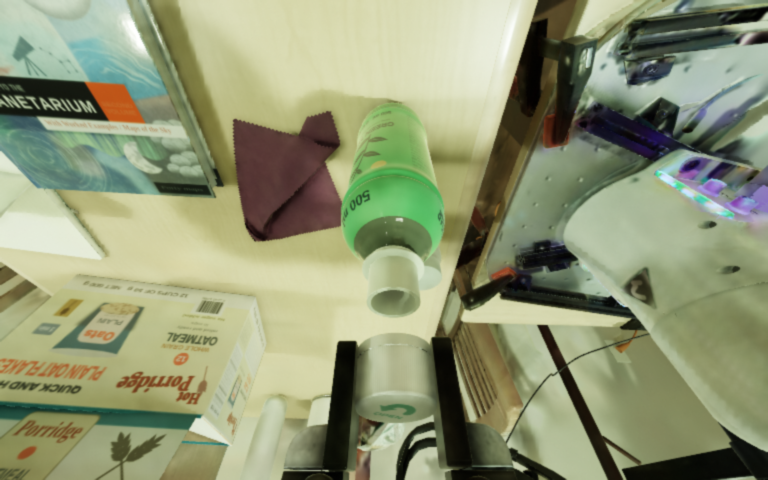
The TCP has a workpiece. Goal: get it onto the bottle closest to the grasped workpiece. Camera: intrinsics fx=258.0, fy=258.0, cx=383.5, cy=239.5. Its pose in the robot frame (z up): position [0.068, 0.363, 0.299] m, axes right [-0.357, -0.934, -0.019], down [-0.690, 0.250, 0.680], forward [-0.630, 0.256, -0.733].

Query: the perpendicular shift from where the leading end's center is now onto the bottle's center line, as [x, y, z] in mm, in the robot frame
[2.3, -0.5, 0.0]
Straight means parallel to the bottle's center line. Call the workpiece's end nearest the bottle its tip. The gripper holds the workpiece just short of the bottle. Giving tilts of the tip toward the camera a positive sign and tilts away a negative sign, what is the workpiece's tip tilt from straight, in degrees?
-3°
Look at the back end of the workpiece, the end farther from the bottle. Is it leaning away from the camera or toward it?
Toward it
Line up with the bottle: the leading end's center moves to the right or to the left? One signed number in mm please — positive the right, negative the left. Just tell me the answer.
-0.3
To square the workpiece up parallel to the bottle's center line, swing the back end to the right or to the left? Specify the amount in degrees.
left, 1 deg
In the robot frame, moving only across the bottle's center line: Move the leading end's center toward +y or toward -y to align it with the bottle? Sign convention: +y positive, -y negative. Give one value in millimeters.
-0.5
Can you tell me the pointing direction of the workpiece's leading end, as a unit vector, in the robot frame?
[-0.05, 0.04, -1.00]
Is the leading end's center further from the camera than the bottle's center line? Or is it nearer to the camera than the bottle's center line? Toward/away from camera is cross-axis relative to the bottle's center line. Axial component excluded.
further
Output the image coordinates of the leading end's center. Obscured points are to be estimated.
(394, 352)
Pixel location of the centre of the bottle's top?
(393, 303)
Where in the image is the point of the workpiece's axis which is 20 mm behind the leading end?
(396, 408)
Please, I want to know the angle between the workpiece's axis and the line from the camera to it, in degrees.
63 deg
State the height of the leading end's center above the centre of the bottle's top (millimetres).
21.7 mm
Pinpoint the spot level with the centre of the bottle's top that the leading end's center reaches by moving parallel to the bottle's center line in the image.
(394, 306)
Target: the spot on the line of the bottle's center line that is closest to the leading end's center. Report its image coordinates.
(393, 350)
